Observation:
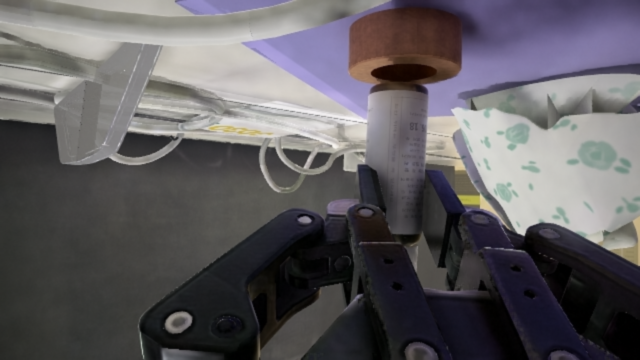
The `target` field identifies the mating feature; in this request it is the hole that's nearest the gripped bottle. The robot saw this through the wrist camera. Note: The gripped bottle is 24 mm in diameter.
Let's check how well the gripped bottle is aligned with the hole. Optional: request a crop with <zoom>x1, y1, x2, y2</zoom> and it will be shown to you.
<zoom>260, 0, 500, 240</zoom>
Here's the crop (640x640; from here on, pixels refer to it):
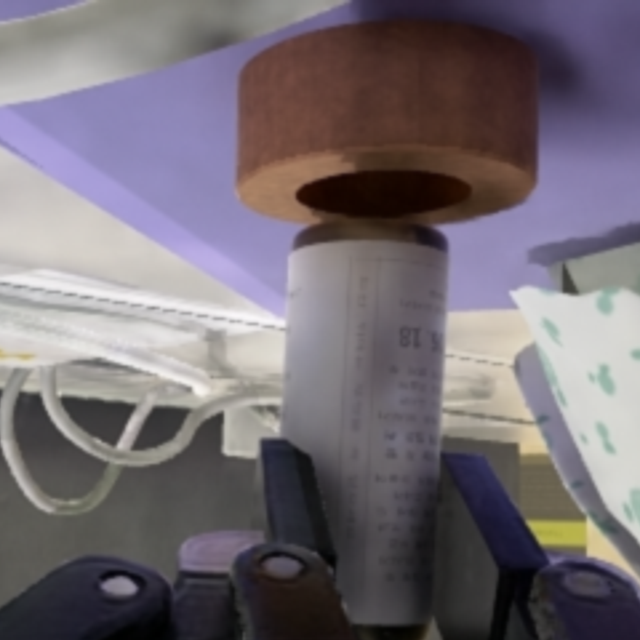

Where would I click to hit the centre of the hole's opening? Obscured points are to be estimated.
[382, 194]

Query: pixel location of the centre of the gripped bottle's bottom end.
[370, 234]

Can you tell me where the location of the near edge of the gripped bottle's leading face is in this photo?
[370, 214]

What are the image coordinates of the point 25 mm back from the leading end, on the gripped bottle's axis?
[361, 398]

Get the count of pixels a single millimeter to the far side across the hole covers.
1.8

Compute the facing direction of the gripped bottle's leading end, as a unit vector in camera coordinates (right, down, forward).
[0.05, -1.00, 0.01]

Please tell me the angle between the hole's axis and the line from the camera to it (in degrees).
75.1

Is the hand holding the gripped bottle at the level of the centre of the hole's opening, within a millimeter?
no

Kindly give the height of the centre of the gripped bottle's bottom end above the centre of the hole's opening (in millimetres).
4.2

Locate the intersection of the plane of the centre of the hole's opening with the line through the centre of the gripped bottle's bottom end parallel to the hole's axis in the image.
[370, 206]

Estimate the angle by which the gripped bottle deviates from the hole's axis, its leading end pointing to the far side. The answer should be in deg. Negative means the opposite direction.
0.4

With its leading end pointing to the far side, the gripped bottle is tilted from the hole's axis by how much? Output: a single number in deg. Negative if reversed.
0.4

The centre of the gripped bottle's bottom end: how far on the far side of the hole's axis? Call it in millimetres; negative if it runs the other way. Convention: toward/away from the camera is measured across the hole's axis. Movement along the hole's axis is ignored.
6.5

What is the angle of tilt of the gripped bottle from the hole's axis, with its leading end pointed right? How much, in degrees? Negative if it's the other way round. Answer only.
1.7

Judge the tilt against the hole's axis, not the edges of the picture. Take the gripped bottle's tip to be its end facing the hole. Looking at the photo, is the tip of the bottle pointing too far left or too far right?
It's pointing too far right.

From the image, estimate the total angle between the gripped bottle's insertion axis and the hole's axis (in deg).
1.8
